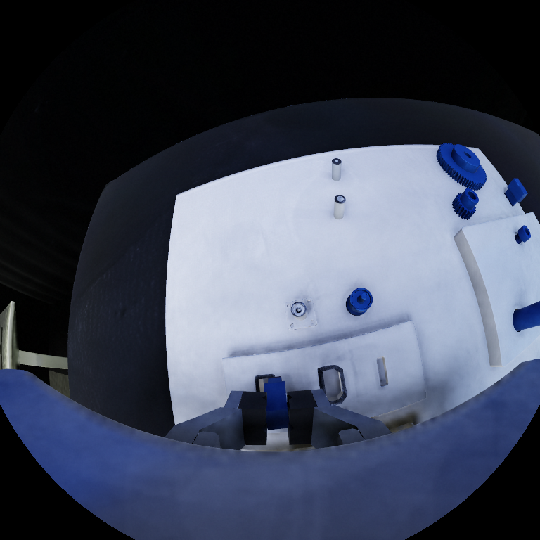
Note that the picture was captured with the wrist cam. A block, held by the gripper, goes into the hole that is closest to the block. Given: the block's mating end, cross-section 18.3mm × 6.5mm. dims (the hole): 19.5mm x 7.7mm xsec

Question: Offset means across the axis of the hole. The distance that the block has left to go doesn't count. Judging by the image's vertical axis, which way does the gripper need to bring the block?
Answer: Down

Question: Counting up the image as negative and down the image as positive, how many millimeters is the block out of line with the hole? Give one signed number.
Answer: -4 mm

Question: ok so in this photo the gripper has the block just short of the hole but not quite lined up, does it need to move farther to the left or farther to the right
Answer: farther to the left

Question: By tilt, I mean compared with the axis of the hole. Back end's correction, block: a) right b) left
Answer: b

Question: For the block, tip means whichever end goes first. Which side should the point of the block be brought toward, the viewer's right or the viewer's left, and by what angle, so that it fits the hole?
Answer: The viewer's right, 11°

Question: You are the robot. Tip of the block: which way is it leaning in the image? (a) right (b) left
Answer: b

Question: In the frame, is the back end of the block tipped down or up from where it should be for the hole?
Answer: down

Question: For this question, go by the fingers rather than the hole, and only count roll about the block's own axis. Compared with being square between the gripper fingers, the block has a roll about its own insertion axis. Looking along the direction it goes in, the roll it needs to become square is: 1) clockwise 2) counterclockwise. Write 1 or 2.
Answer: 1

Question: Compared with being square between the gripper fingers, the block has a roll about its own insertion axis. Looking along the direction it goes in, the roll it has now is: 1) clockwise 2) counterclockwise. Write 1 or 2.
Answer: 2

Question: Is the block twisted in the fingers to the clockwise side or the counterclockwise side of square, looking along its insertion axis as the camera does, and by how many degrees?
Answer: the counterclockwise side, 7 degrees
